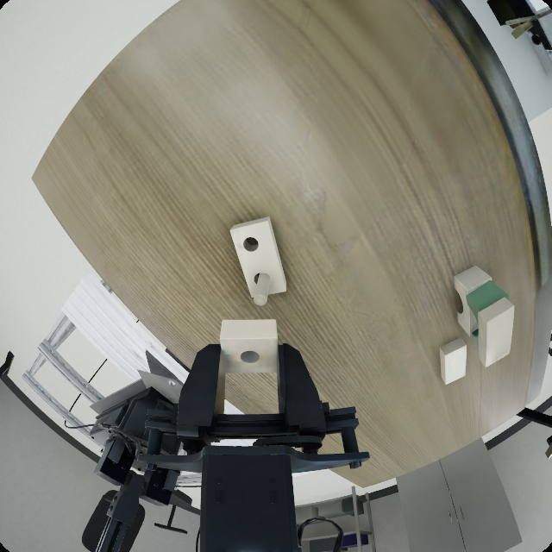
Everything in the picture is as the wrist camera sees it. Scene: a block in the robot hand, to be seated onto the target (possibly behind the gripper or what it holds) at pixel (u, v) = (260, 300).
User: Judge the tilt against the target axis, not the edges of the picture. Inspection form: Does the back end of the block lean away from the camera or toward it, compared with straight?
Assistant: The back end leans 5.1° away from the camera.
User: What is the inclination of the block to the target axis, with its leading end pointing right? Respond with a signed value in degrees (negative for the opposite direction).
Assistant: -7.2
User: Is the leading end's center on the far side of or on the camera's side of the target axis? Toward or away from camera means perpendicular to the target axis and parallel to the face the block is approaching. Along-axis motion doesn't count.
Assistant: far side
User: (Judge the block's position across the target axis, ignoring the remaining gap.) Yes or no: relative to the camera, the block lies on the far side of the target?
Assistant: Yes
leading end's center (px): (250, 337)
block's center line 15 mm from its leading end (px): (249, 357)
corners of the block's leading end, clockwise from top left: (221, 319), (276, 318), (275, 353), (227, 354)
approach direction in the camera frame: [0.05, -0.43, 0.90]
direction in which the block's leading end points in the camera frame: [-0.06, -0.53, 0.85]
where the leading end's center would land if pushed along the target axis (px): (256, 307)
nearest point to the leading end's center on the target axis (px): (254, 330)
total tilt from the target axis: 8.9 deg
